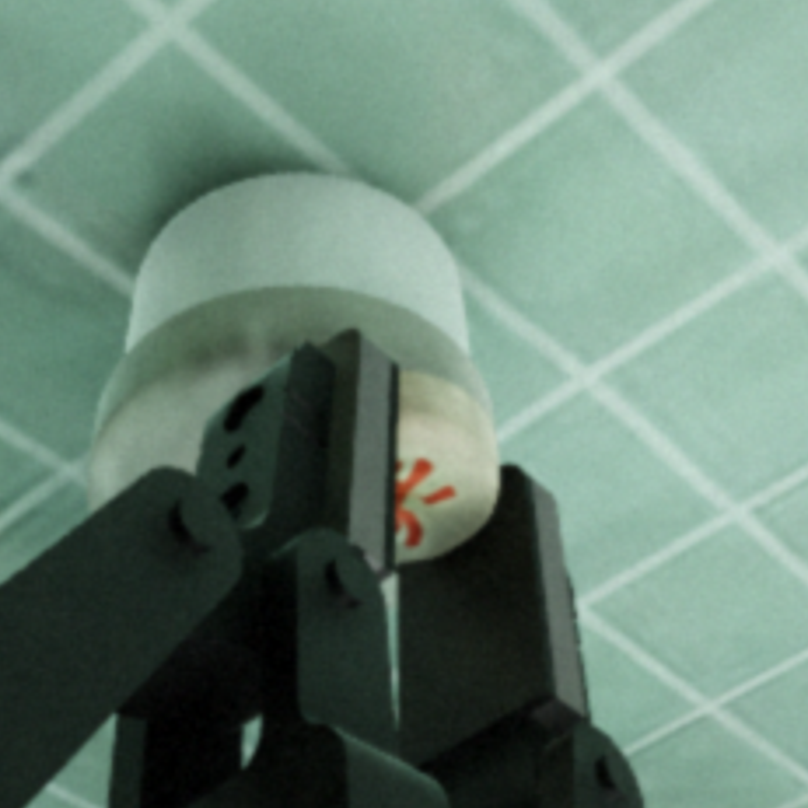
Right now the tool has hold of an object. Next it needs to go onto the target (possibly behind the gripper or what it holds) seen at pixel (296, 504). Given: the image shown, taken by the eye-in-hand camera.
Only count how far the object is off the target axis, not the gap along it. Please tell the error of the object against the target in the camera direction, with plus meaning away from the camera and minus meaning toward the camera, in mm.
-13 mm
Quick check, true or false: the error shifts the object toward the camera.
True
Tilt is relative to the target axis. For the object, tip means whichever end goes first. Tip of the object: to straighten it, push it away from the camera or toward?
Toward
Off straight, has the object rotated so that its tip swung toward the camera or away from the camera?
Away from the camera
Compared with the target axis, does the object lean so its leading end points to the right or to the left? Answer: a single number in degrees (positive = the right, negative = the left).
3.6
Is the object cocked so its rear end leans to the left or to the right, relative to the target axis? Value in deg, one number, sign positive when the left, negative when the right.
3.6
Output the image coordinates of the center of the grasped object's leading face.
(399, 440)
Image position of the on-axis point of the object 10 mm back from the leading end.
(397, 495)
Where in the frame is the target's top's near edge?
(288, 351)
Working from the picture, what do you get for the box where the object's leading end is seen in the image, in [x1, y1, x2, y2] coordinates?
[303, 365, 495, 510]
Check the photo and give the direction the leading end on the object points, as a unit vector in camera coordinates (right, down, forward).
[-0.01, -0.54, 0.84]
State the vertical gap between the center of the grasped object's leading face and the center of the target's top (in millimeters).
2 mm
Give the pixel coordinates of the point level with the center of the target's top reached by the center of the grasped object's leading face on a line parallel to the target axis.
(398, 431)
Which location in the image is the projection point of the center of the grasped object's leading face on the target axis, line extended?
(296, 514)
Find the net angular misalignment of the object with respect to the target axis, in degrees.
4.8°
